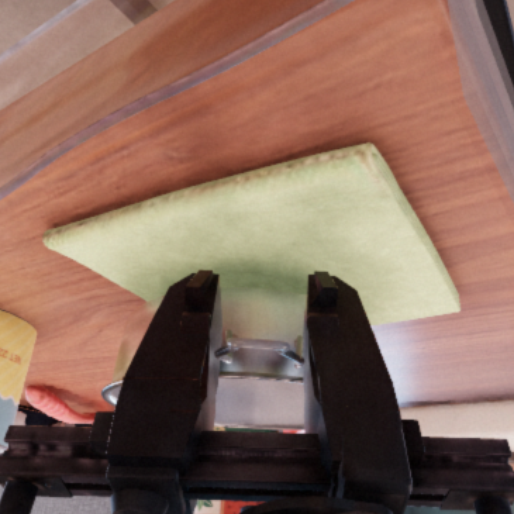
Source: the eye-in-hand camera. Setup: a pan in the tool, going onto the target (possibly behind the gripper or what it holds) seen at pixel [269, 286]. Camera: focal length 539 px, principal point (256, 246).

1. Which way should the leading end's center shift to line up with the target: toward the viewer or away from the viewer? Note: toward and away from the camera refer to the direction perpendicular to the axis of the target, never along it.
toward

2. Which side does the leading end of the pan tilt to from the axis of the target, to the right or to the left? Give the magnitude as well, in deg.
left, 1 degree

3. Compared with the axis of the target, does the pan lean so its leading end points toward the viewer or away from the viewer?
toward

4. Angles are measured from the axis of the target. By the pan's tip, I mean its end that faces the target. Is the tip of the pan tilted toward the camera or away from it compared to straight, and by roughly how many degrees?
Toward the camera, 2°
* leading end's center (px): (250, 328)
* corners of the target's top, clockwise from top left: (38, 248), (377, 159), (465, 318), (218, 347)
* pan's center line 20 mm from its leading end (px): (247, 382)
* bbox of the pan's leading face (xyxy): [131, 284, 370, 359]
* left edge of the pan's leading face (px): (133, 323)
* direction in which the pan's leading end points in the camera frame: [0.05, -0.89, 0.44]
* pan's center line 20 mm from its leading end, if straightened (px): (247, 382)
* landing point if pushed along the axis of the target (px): (251, 312)
